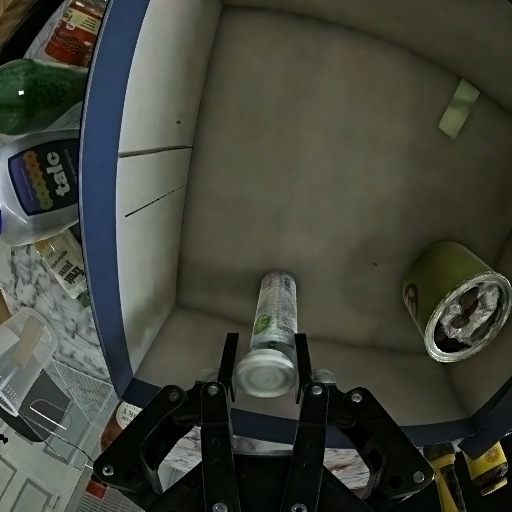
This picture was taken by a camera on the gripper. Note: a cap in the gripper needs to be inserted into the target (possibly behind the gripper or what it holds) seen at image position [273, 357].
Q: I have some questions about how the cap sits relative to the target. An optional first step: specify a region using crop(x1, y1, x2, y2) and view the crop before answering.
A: crop(210, 300, 330, 420)
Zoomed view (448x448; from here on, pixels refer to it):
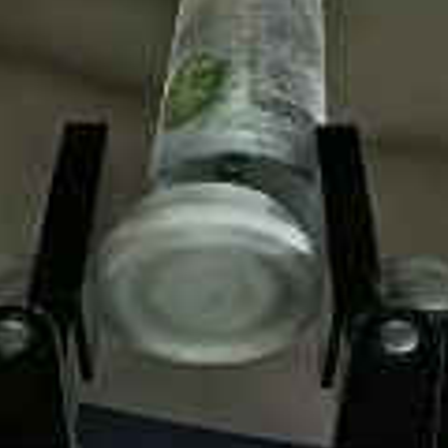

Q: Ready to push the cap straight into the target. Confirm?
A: No. Swing the cap's tail end 4° left, pivoting on its leading end. Shift the cap 4 mm right and 4 mm farther from the camera. Then slide it straight in.
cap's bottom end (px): [208, 243]
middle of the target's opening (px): [235, 215]
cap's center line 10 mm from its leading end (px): [207, 295]
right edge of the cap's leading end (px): [299, 246]
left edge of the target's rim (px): [148, 207]
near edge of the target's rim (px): [242, 154]
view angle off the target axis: 48°
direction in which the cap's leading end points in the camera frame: [0.05, -0.44, 0.90]

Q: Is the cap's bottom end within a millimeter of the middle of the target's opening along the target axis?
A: no
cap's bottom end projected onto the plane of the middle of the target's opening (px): [213, 196]
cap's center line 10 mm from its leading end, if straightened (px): [202, 294]
